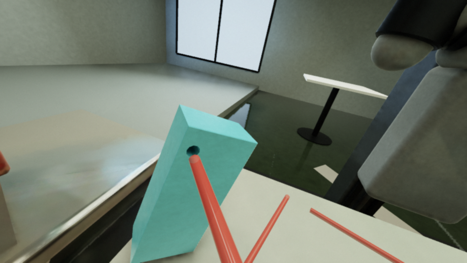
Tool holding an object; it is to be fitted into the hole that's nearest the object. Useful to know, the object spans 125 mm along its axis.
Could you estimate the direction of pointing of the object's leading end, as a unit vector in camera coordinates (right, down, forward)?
[-0.42, -0.51, 0.75]
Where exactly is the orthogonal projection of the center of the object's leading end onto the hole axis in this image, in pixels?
x=194, y=155
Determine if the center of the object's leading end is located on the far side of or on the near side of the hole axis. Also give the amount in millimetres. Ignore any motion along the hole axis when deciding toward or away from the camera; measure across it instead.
2.2 mm to the far side
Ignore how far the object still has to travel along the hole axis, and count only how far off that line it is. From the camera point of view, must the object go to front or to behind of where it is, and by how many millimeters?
To front, 2.2 mm
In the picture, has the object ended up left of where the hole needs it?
Yes
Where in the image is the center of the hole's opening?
x=193, y=151
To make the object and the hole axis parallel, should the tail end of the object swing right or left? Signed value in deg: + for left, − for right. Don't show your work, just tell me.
0
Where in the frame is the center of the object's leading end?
x=194, y=159
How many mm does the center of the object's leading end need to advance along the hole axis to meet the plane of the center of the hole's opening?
3.3 mm
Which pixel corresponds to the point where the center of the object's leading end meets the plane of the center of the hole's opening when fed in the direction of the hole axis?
x=192, y=155
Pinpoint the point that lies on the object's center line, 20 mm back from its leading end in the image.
x=205, y=190
